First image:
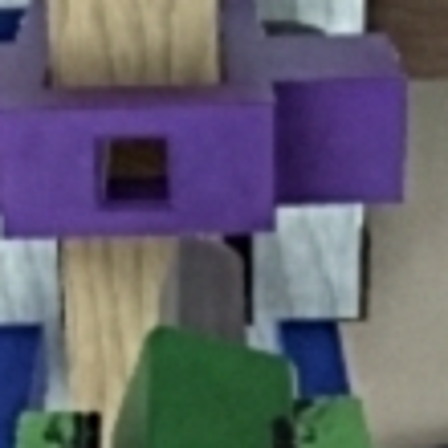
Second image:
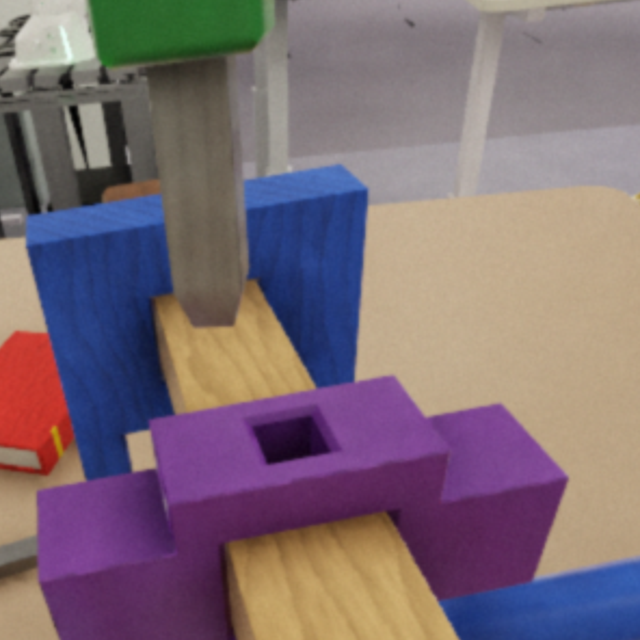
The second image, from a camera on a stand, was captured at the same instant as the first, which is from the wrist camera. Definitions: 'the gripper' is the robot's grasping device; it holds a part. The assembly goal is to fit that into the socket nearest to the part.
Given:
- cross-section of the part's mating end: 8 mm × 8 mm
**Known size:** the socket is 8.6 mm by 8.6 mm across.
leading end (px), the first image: (199,254)
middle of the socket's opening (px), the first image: (135,172)
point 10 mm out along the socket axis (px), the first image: (132,202)
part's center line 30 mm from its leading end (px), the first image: (202,404)
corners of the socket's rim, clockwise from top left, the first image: (97,139), (170,137), (172,205), (100,207)
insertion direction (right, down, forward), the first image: [-0.02, -0.38, 0.92]
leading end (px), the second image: (216,320)
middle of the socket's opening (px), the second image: (290,433)
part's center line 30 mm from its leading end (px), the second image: (188,32)
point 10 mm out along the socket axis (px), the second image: (290,370)
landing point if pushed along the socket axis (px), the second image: (224,424)
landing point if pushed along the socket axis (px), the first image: (198,204)
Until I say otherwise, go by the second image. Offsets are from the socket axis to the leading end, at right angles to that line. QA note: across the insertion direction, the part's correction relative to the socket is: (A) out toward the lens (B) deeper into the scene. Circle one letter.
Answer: A
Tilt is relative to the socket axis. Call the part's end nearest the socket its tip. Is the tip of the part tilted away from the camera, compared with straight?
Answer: No
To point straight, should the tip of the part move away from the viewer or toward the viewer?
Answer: away
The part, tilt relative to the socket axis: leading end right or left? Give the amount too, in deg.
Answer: right, 1°
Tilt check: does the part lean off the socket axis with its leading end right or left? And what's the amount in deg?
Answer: right, 1°
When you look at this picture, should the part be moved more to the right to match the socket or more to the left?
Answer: right
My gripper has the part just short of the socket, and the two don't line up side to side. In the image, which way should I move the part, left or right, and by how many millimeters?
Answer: Right, 9 mm
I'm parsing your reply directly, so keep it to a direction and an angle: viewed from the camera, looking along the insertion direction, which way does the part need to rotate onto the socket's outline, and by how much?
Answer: counterclockwise 19°
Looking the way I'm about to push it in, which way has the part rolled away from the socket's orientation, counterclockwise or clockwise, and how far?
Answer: Clockwise, 19°.
